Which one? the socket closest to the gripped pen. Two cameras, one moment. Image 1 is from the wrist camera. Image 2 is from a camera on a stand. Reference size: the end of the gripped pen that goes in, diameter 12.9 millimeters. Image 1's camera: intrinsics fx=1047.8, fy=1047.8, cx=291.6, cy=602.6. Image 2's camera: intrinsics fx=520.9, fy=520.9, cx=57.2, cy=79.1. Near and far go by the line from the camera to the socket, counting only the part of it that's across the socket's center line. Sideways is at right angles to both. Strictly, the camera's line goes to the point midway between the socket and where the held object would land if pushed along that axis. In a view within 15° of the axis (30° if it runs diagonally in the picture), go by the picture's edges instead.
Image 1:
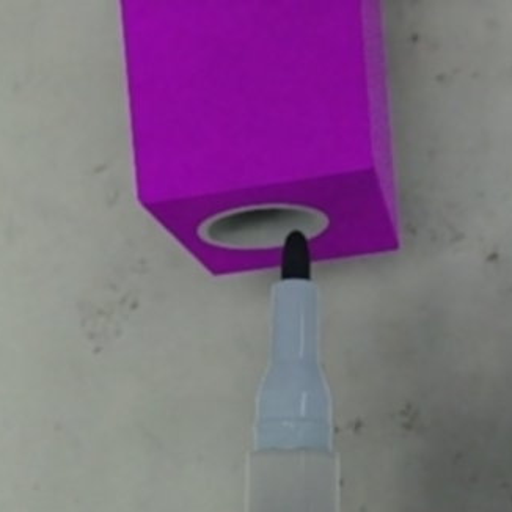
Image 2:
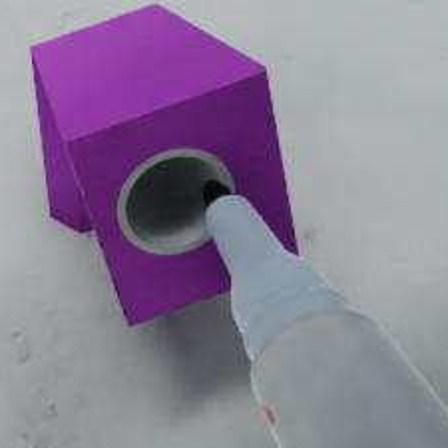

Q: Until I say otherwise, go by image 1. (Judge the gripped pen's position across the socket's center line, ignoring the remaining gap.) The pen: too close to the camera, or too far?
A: Too close

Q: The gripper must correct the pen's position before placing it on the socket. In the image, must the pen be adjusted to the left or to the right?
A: To the left

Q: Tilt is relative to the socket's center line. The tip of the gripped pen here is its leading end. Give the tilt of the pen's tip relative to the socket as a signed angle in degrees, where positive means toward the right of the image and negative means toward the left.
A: +6°

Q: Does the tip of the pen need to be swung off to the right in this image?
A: No.

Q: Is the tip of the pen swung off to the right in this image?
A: Yes.
